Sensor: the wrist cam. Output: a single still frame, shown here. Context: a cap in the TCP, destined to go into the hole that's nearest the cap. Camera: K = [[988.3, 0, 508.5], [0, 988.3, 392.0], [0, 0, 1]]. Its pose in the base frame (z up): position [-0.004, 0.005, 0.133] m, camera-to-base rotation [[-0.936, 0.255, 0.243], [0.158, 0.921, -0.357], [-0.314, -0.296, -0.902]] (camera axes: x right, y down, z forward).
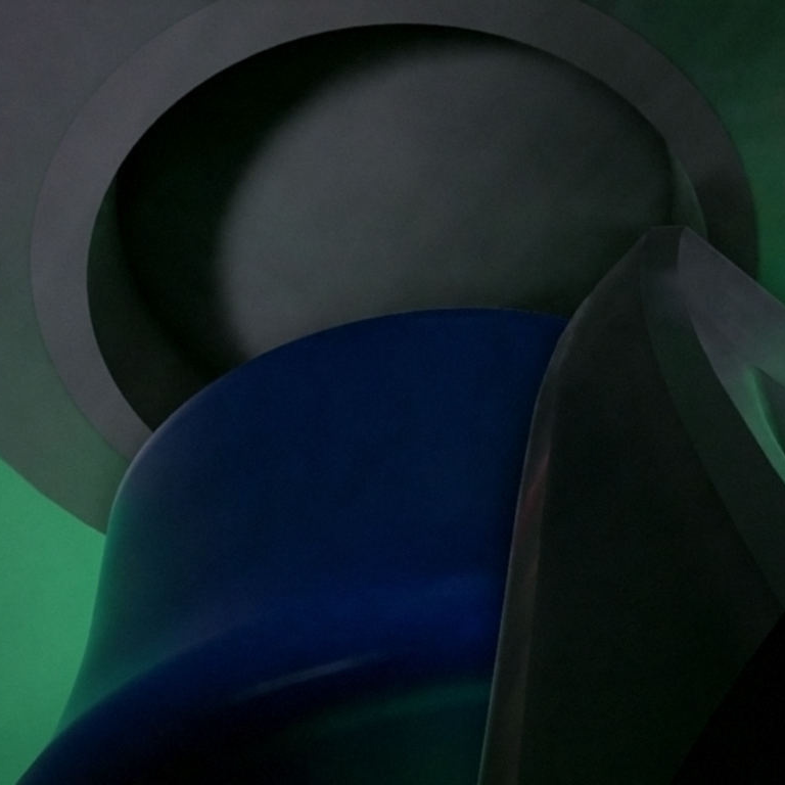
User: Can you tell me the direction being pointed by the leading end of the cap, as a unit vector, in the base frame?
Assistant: [0.15, -0.90, -0.40]
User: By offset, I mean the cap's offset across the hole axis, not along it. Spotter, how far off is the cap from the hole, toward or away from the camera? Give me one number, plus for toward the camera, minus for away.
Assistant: -8.4 mm
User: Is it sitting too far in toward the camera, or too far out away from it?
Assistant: Too far out away from it
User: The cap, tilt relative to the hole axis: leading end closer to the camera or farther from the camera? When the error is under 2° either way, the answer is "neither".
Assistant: neither
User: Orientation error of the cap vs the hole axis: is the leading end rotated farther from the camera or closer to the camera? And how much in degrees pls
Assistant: closer, 1°
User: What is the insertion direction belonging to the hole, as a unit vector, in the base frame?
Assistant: [0.12, -0.90, -0.43]
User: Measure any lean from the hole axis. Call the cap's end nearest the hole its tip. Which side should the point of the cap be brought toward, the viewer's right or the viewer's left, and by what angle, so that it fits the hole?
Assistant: The viewer's right, 2°
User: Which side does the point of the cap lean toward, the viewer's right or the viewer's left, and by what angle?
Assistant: The viewer's left, 2°
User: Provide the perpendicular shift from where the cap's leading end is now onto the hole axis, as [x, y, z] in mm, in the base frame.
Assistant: [-2.3, -3.7, 7.2]
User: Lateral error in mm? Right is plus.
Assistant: 0.7 mm
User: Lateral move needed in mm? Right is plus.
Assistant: -0.7 mm
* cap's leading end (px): (439,549)
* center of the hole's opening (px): (411,325)
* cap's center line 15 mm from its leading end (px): (468,752)
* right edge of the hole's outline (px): (707,302)
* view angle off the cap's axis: 52°
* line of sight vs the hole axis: 38°
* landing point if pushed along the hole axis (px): (427,406)
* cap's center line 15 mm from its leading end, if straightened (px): (457,752)
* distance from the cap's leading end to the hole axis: 8.4 mm
